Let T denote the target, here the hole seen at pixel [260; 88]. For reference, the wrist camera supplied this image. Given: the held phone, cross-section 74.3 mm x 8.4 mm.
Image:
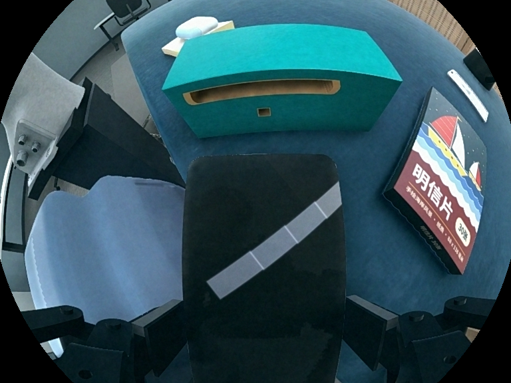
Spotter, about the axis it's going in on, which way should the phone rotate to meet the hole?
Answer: Counterclockwise

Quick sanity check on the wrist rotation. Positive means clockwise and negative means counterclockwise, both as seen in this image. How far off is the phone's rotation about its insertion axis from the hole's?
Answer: 6°

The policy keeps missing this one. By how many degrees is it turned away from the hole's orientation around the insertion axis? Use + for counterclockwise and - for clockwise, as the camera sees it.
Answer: -6°

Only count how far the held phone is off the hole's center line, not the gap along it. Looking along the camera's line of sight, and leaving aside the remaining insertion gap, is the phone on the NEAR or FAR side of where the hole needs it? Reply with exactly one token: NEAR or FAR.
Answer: FAR

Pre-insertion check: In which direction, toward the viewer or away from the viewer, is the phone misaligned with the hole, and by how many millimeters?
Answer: Away from the viewer, 15.1 mm
